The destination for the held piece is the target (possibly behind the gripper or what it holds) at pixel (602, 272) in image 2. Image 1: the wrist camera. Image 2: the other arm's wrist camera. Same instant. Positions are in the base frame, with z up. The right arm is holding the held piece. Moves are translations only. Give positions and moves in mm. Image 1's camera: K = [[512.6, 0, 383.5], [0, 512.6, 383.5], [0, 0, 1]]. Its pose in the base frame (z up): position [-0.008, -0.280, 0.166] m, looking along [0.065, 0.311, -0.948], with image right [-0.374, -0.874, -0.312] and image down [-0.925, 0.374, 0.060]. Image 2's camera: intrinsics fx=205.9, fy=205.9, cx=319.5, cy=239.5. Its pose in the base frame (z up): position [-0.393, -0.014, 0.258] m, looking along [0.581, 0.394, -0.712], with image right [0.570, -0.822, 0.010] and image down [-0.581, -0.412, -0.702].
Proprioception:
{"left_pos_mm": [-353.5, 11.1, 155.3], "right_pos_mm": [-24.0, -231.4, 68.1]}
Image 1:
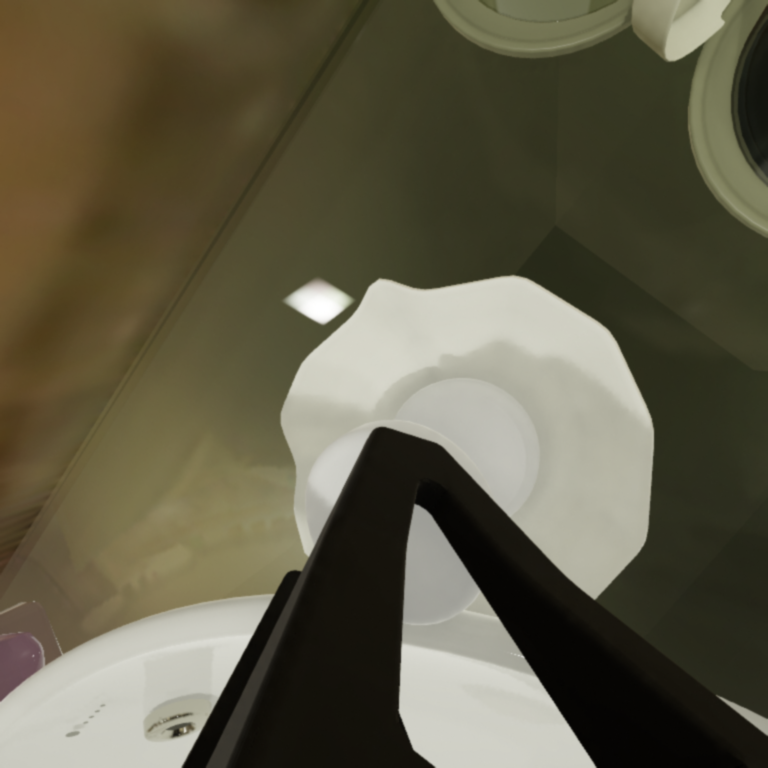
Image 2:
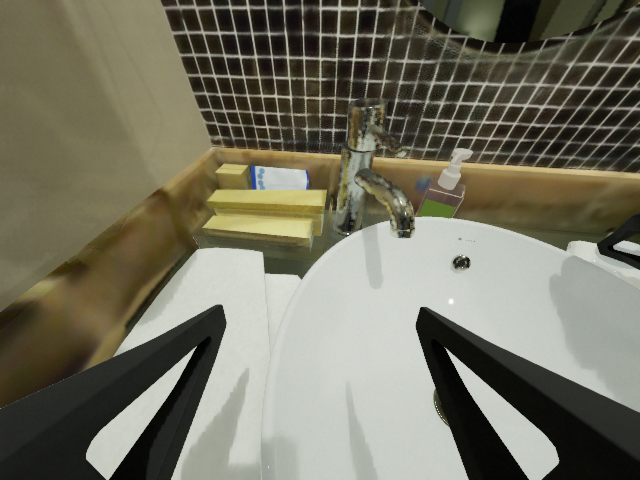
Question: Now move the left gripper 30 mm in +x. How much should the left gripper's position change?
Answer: [30.0, 0.0, 0.0]
